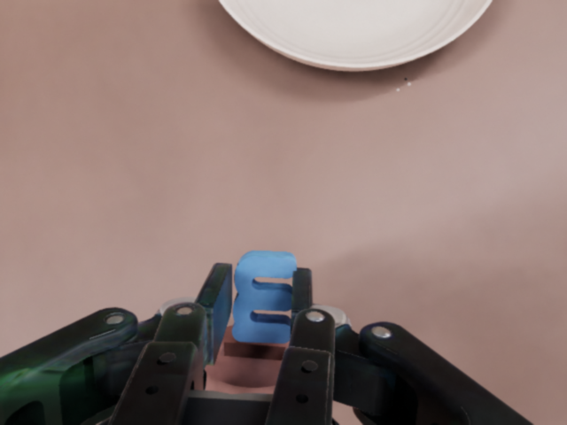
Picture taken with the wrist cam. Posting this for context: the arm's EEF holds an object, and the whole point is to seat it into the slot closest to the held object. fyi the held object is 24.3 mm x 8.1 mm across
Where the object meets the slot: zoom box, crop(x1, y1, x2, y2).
crop(170, 220, 360, 410)
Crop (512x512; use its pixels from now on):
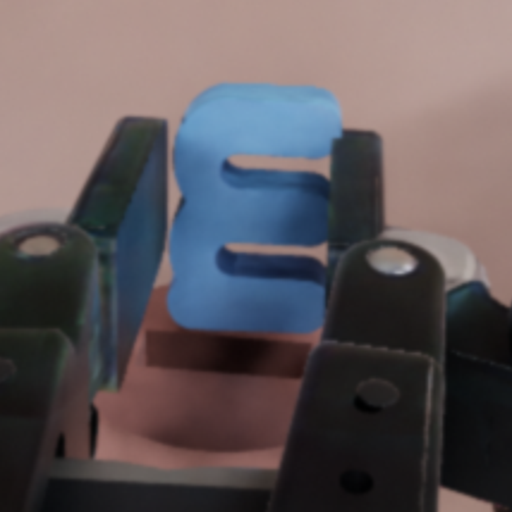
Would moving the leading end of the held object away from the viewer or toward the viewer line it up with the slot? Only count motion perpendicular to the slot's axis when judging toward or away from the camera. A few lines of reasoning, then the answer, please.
Leading end at (246, 319), slot at (225, 354)
Gap along the axis ≈ 5.0 mm
Pushed straight in, it lands at (245, 349)
Its miss has a component of 5.5 px away from the viewer
Scale that way ≈ 3.72 px/mm
Offset = 5.5 / 3.72 = 1.5 mm
Answer: toward
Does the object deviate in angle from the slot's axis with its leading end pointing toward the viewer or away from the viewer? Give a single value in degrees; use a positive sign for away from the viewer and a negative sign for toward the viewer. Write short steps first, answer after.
If it were straight, the object would be seen about 59° from end-on
It's seen about 61° from end-on
Its rear end leans 61 - 59 = 2° away from the viewer, so its leading end points toward the viewer
Answer: -2
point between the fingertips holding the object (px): (255, 191)
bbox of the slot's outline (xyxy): [133, 329, 312, 380]
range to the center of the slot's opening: 17.4 cm
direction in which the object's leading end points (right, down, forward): [-0.07, 0.98, 0.21]
